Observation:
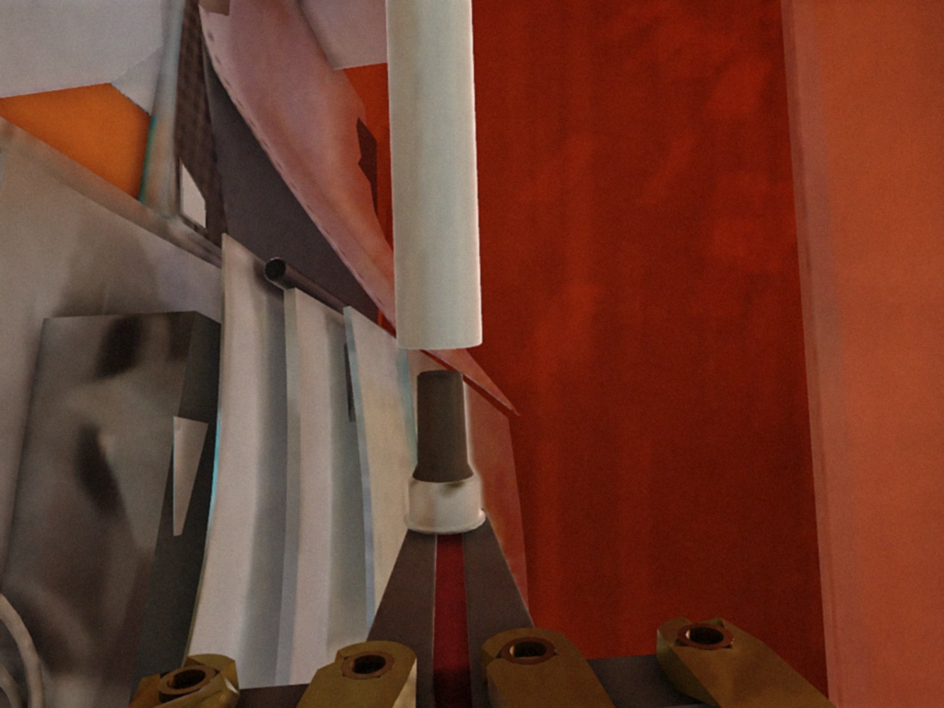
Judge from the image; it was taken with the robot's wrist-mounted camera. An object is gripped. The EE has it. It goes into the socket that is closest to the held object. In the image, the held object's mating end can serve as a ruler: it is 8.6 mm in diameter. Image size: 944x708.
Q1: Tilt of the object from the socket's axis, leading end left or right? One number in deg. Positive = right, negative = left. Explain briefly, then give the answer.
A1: Leading end at (439, 372)
20 mm back along its center line: (443, 481)
If it were straight, that would be at (444, 481)
The difference has a component of 0.7 px left
At about 5.49 px/mm, that's 0.7 / 5.49 = 0.1 mm
Its tail end leans asin(0.1 / 20) = 0° that way
Final answer: 0
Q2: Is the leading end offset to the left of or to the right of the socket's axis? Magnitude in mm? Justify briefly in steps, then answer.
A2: Leading end at (439, 372), socket at (439, 344)
Gap along the axis ≈ 5.3 mm
Pushed straight in, it lands at (438, 343)
Its miss has a component of 1.2 px left
Scale that way ≈ 5.64 px/mm
Offset = 1.2 / 5.64 = 0.2 mm
Final answer: left, 0.2 mm
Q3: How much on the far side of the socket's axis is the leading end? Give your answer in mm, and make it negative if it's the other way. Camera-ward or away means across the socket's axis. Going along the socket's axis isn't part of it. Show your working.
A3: Leading end at (439, 372), socket at (439, 344)
Gap along the axis ≈ 5.3 mm
Pushed straight in, it lands at (438, 343)
Its miss has a component of 1.1 px to the far side
Scale that way ≈ 0.59 px/mm
Offset = 1.1 / 0.59 = 1.9 mm
Final answer: 1.9
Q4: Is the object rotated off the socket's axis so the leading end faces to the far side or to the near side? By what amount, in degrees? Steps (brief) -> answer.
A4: Leading end at (439, 372)
20 mm back along its center line: (443, 481)
If it were straight, that would be at (444, 481)
The difference has a component of 0.1 px to the near side
At about 1.54 px/mm, that's 0.1 / 1.54 = 0.1 mm
Its tail end leans asin(0.1 / 20) = 0° that way
Final answer: 0°
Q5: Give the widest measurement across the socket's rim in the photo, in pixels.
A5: 74 px
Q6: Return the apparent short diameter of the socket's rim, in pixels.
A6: 8 px
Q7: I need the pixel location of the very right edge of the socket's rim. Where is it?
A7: (476, 342)
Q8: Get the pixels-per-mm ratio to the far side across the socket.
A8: 0.6
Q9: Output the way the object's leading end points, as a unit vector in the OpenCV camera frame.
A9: [-0.03, -0.99, -0.12]
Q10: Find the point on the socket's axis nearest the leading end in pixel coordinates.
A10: (440, 373)
